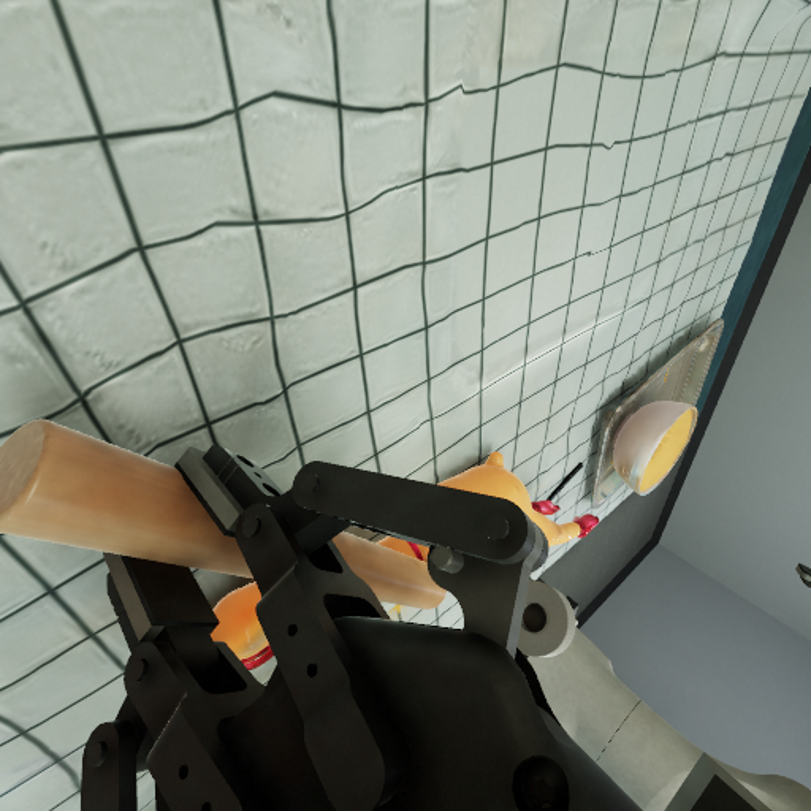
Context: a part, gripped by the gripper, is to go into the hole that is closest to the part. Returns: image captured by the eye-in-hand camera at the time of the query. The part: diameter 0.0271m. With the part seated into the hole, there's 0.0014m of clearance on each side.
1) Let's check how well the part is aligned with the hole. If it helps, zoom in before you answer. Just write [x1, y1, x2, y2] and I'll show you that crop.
[350, 420, 640, 710]
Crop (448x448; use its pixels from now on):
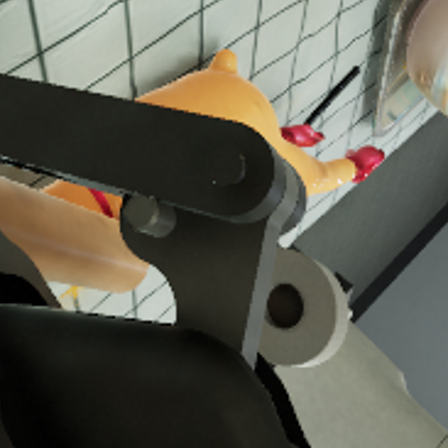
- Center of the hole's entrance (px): (281, 304)
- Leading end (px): (120, 257)
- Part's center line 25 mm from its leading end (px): (94, 250)
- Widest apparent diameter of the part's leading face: 70 px
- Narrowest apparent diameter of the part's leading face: 59 px
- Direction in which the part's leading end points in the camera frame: [0.45, 0.42, 0.78]

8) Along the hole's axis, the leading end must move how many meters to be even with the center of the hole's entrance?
Hard to tell from this far: about 0.231 to 0.286 m. A closer look would help.
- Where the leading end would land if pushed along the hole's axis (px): (284, 303)
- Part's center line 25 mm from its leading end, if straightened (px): (91, 249)

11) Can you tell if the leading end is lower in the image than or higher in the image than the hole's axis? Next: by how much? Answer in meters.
Higher, 0.002 m
